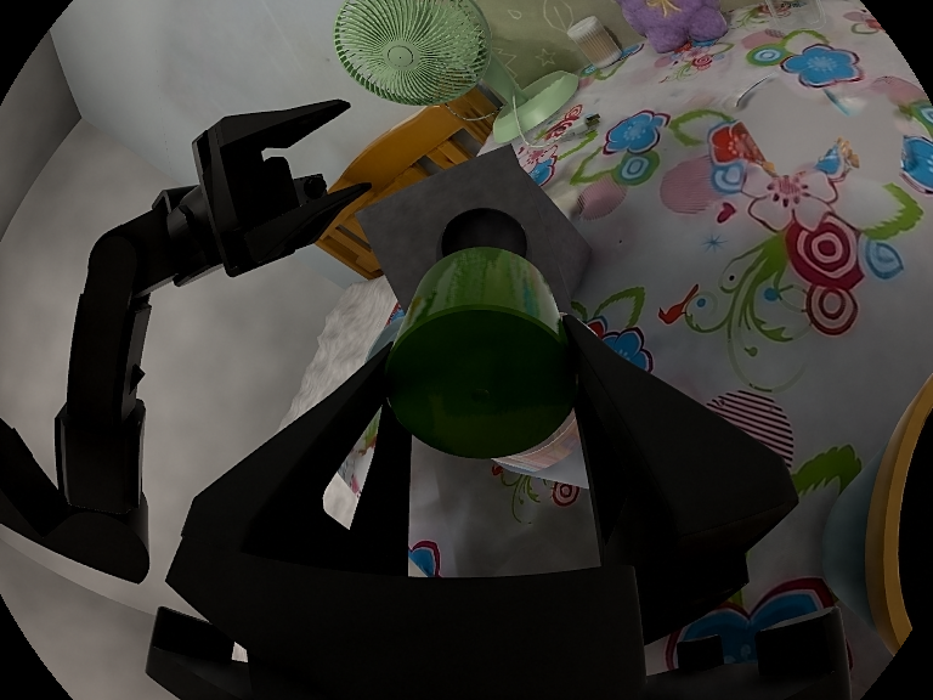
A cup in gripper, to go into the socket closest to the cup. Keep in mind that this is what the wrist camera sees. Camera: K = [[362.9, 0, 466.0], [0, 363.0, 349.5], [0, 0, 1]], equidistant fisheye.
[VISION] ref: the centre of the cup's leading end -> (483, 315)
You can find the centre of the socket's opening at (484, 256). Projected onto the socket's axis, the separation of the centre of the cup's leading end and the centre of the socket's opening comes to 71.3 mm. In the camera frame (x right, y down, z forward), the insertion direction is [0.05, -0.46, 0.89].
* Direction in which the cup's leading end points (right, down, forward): [0.06, -0.54, 0.84]

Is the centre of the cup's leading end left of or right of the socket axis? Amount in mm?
0 mm
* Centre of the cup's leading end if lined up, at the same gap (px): (483, 298)
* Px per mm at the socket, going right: 1.8
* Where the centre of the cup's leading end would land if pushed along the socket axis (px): (484, 267)
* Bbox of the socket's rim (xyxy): [436, 208, 532, 301]

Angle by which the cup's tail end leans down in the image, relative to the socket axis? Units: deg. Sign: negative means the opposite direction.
5

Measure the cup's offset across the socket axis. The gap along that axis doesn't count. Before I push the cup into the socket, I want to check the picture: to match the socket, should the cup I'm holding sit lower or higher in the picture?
higher

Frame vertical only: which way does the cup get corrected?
Toward the top
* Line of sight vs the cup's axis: 27 deg
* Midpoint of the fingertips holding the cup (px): (482, 343)
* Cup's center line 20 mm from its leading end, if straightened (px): (483, 339)
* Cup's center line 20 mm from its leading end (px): (482, 344)
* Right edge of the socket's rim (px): (532, 257)

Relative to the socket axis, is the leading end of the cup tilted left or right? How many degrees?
1 deg right
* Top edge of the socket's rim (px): (484, 207)
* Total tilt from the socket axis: 5 deg
